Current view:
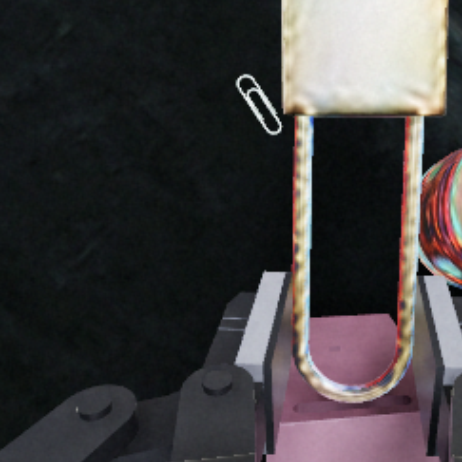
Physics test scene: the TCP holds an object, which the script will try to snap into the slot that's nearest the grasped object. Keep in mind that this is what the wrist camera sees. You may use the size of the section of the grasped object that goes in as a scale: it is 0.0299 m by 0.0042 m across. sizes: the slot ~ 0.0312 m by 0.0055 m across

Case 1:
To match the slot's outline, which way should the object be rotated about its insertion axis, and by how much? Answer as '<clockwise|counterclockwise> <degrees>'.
counterclockwise 10
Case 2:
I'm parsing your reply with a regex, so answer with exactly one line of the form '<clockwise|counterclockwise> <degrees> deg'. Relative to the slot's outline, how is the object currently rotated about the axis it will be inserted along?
clockwise 10 deg
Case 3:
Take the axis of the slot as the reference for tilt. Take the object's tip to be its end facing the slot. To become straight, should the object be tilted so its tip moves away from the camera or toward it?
It should be tilted so its tip moves away from the camera.
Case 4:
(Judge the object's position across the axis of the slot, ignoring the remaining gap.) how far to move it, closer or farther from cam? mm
farther, 5.4 mm
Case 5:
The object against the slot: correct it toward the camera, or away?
away
